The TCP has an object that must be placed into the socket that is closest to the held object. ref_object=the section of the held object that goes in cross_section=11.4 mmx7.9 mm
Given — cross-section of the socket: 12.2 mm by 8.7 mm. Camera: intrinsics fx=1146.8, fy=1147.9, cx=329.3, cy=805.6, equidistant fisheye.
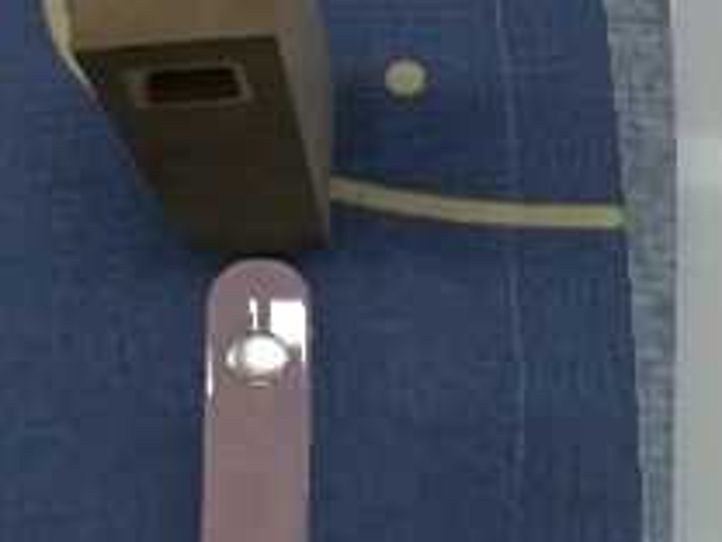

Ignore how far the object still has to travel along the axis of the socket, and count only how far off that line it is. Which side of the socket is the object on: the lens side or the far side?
the lens side
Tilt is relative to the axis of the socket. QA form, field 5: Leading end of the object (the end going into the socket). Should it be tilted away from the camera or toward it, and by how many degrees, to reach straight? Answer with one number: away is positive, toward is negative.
7°
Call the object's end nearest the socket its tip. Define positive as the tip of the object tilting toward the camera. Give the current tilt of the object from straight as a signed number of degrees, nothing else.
7
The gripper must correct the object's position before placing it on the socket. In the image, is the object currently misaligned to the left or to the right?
To the right
